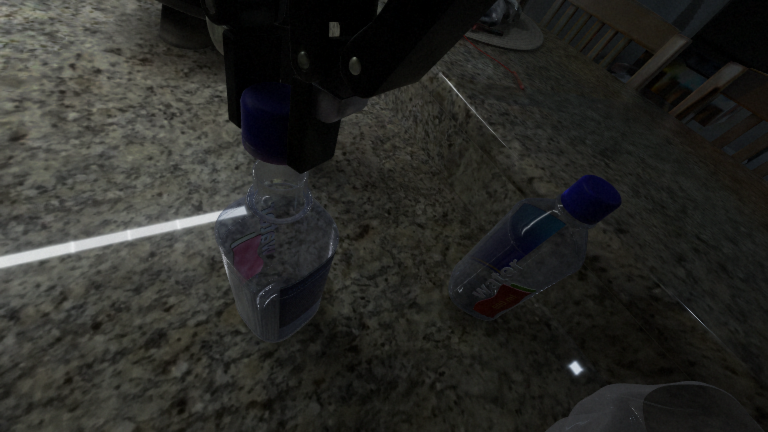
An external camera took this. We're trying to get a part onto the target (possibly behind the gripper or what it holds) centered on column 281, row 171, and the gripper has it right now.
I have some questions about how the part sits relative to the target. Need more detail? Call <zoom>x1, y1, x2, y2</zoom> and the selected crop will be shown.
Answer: <zoom>190, 70, 360, 240</zoom>
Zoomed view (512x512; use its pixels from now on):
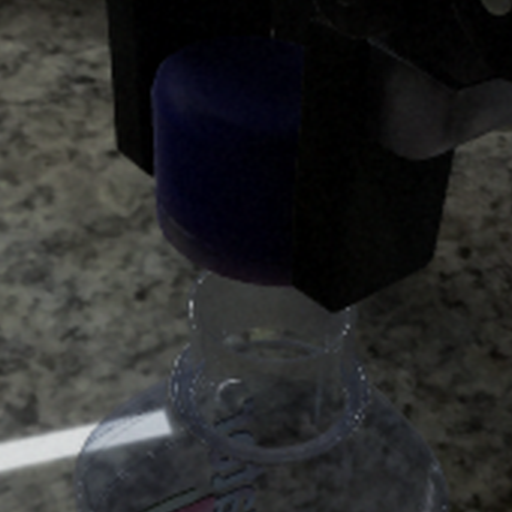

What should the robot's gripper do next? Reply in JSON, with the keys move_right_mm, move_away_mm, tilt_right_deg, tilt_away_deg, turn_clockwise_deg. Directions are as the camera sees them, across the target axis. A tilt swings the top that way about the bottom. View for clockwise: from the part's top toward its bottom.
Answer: {"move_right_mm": 0.3, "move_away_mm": -4.3, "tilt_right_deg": -2, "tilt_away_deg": -6, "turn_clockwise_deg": 0}

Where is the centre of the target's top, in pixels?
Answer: [274, 306]

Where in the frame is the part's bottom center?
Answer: [272, 221]

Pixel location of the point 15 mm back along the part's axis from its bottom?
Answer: [277, 129]

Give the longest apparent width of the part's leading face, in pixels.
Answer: 224

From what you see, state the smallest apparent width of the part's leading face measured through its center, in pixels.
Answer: 123

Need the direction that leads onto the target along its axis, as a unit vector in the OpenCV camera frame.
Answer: [-0.27, 0.59, 0.76]

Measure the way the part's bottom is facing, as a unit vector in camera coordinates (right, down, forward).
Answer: [-0.28, 0.67, 0.69]

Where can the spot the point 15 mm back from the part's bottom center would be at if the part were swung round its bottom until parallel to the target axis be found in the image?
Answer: [272, 134]

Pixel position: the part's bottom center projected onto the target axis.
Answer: [274, 241]

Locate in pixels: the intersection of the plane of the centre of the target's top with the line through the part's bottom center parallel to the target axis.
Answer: [272, 287]
